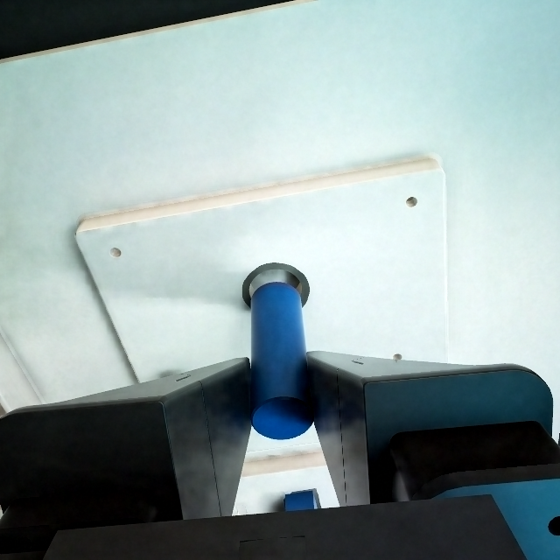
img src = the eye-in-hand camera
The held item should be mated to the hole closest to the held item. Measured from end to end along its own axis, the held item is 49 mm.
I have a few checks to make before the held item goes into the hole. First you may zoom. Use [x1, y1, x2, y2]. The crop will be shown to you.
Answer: [100, 210, 340, 450]
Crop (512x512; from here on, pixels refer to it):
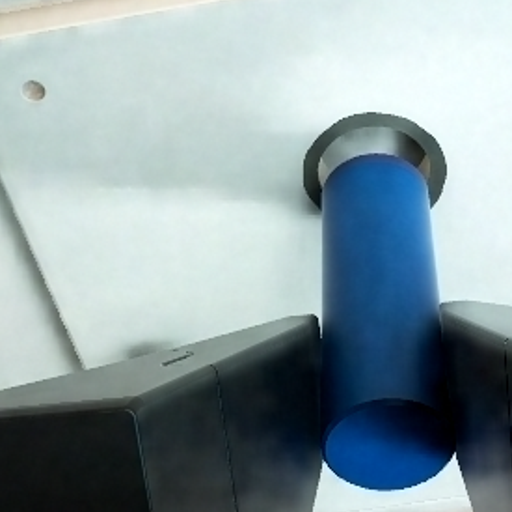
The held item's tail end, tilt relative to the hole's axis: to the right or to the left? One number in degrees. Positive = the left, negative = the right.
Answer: 0
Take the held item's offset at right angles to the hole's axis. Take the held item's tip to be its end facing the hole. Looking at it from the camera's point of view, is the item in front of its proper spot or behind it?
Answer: behind
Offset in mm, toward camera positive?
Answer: -2 mm
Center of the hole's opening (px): x=374, y=173
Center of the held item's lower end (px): x=374, y=194
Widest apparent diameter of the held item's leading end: 106 px
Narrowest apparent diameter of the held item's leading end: 84 px
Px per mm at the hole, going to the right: 6.6
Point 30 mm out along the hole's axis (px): x=379, y=307
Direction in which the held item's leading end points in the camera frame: [-0.04, -0.58, 0.82]
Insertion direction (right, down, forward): [-0.03, -0.57, 0.82]
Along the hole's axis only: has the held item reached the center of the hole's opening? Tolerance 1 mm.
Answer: No
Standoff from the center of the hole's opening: 3 mm
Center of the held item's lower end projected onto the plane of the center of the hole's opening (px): x=374, y=182
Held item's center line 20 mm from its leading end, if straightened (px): x=378, y=282
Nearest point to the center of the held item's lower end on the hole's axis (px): x=374, y=185
